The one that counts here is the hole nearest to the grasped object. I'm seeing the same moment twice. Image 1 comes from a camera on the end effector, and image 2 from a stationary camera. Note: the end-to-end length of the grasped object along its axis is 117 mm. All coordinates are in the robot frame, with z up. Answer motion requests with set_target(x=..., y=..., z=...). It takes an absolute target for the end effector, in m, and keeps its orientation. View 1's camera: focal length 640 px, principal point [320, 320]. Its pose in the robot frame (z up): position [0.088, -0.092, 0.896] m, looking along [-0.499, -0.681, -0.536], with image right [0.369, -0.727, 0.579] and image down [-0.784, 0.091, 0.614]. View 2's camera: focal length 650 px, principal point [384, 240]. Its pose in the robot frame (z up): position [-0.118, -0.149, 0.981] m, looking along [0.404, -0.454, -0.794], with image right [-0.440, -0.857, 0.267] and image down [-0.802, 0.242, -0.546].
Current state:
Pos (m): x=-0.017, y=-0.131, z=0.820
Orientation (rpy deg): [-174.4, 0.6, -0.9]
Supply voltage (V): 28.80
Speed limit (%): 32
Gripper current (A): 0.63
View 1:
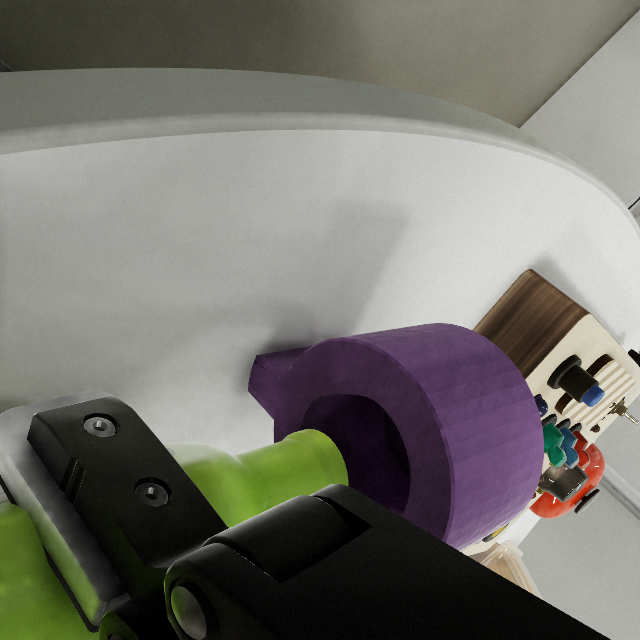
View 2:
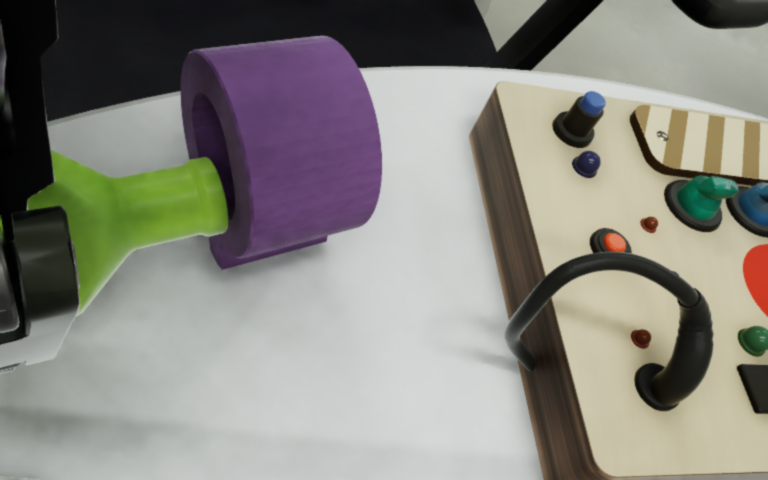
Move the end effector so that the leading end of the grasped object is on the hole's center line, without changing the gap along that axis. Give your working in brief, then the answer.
Now at x=-0.017, y=-0.131, z=0.820
Move by x=0.009, y=0.000, z=0.005
x: -0.017 + 0.009 = -0.008
y: -0.131 + 0.000 = -0.131
z: 0.820 + 0.005 = 0.825
Answer: set_target(x=-0.008, y=-0.131, z=0.825)

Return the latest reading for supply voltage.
28.80 V
